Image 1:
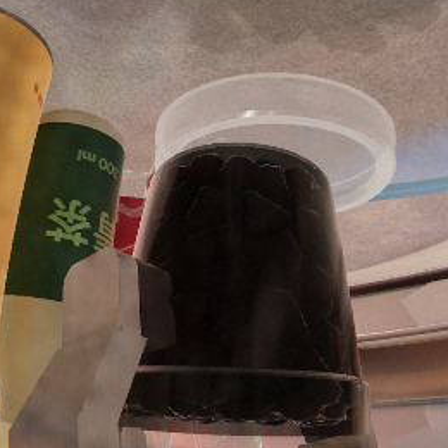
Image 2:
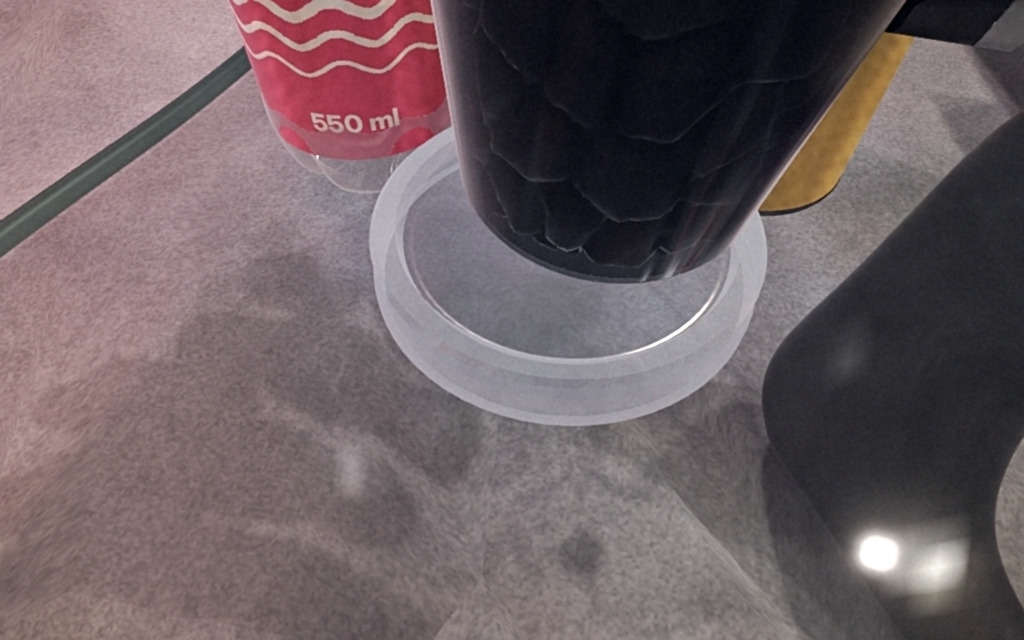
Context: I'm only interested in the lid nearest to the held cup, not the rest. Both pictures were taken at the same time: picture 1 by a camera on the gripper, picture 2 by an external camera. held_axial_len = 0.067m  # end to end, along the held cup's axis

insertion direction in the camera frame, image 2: [0.00, 0.60, 0.80]
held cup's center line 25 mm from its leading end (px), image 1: (238, 274)
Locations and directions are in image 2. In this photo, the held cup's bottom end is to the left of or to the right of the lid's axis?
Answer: right
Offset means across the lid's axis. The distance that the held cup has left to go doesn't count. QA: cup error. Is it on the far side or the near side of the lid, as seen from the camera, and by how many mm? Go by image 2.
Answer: Far side, 8 mm
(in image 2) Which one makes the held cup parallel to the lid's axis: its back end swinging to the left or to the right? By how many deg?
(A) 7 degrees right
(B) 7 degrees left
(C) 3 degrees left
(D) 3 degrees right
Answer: C
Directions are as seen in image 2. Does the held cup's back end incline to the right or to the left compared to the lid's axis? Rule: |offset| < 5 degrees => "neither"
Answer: neither
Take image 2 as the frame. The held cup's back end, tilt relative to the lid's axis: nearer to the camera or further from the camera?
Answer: nearer
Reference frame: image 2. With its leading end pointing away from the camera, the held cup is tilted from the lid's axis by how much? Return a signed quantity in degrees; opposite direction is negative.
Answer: 2
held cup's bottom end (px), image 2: (604, 173)
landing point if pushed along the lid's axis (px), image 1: (241, 177)
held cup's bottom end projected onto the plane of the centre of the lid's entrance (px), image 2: (602, 189)
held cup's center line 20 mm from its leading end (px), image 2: (626, 74)
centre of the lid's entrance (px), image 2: (566, 216)
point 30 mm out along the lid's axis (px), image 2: (582, 55)
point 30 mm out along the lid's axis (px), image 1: (274, 281)
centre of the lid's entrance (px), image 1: (275, 178)
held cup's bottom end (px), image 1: (241, 189)
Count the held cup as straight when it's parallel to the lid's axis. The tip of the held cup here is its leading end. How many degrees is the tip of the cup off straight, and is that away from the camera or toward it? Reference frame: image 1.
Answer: 4°, away from the camera
